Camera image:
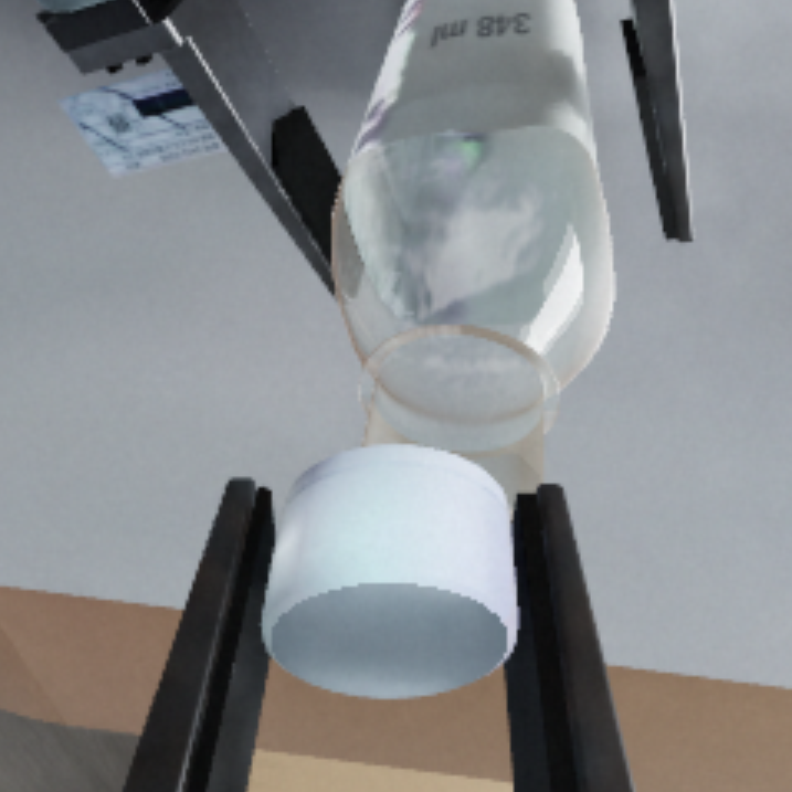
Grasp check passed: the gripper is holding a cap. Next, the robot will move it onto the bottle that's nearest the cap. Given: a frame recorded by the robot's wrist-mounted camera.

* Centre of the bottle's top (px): [449, 491]
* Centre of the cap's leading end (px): [396, 516]
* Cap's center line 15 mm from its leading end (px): [392, 607]
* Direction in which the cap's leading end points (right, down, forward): [-0.02, -0.57, 0.82]
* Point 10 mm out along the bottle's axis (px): [444, 547]
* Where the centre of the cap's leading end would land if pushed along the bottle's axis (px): [401, 485]
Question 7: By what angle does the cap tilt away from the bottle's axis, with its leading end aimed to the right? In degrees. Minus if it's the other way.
-6
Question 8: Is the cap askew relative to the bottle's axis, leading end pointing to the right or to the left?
Left
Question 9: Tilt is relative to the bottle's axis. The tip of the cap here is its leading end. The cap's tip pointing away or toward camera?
away
